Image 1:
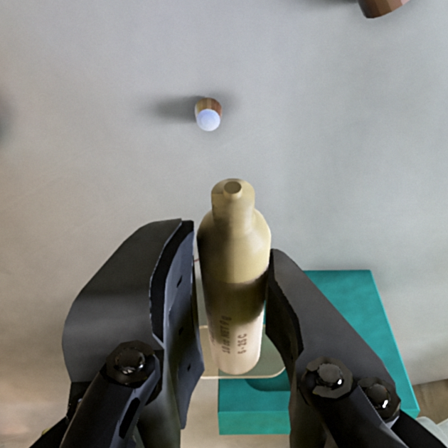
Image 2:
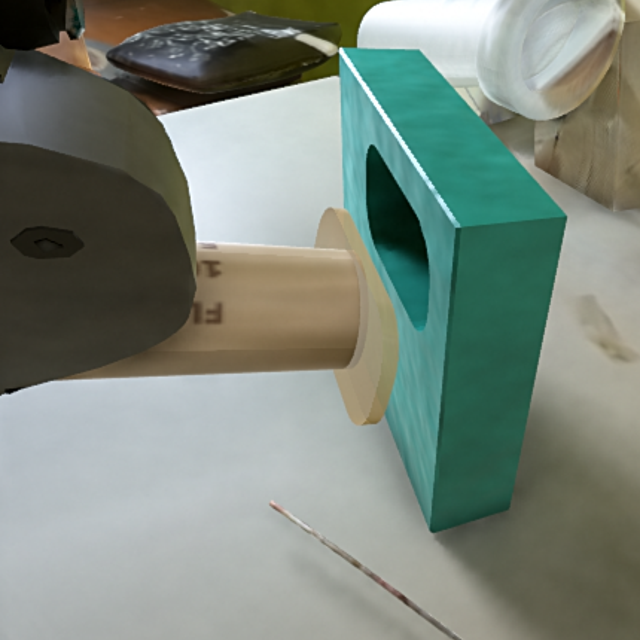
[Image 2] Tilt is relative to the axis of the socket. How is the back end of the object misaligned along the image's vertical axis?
Tilted up

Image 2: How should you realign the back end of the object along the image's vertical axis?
Tilt it down

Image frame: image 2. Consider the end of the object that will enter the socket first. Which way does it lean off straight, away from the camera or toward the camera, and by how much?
Away from the camera, 7°

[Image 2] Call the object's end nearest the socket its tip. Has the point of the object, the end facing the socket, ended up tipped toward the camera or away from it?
Away from it

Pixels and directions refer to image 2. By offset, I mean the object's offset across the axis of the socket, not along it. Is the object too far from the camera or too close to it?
Too close to the camera, by 20.6 mm.

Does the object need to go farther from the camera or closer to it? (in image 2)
Farther from the camera, by 20.6 mm.

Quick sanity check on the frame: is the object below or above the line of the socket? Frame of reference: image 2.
Below

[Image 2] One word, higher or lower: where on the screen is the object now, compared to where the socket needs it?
lower

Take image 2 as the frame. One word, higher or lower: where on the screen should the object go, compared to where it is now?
higher
